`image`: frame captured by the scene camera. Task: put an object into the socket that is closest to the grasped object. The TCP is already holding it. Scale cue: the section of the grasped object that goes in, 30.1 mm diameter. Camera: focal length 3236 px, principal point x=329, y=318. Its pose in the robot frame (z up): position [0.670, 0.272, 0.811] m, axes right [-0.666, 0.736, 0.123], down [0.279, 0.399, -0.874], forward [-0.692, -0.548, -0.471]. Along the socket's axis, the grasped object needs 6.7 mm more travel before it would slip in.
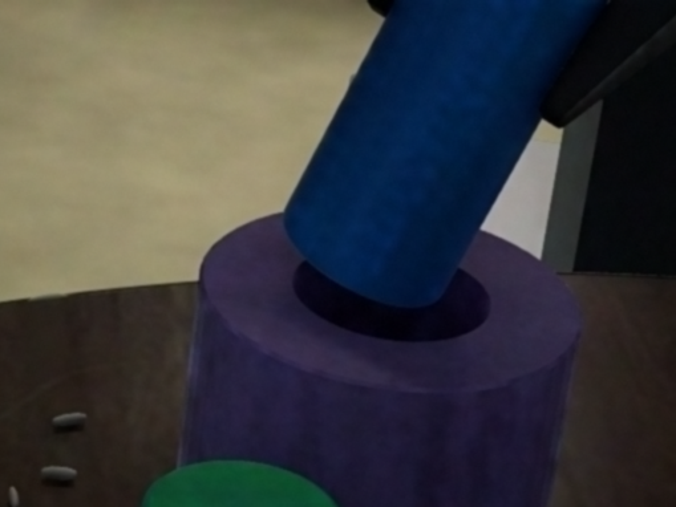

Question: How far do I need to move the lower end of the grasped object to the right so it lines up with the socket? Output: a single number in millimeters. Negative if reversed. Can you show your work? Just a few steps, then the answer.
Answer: Bottom at x=361, y=256, socket at x=391, y=292
Gap along the axis ≈ 6.7 mm
Pushed straight in, it lands at x=356, y=291
Its miss has a component of 35.5 px to the left
Scale that way ≈ 6.0 px/mm
Offset = 35.5 / 6.0 = 5.9 mm
Answer: 5.9

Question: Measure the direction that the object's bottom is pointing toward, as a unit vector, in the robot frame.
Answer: [0.21, -0.23, -0.95]

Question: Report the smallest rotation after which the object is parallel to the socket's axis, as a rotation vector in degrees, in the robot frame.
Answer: [14, 12, 0]

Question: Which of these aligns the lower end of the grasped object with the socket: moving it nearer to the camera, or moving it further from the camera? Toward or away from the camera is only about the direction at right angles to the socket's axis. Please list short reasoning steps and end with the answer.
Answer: Bottom at x=361, y=256, socket at x=391, y=292
Gap along the axis ≈ 6.7 mm
Pushed straight in, it lands at x=356, y=291
Its miss has a component of 4.4 px nearer to the camera
Scale that way ≈ 2.77 px/mm
Offset = 4.4 / 2.77 = 1.6 mm
Answer: Further

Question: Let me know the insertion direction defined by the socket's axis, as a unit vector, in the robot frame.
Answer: [0.00, 0.00, -1.00]

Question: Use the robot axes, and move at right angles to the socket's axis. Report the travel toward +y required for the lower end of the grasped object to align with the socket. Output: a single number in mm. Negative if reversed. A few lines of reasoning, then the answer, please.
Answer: Move to the right ≈ 5.9 mm, along [-0.61, 0.79, 0.00]
Move further from the camera ≈ 1.6 mm, along [-0.79, -0.61, 0.00]
y: 5.9 × 0.79 + 1.6 × -0.61 = 3.7 mm
Answer: 3.7
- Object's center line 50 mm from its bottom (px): x=497, y=3
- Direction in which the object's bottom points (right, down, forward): [-0.43, 0.80, 0.43]
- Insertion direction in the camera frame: [-0.12, 0.87, 0.47]
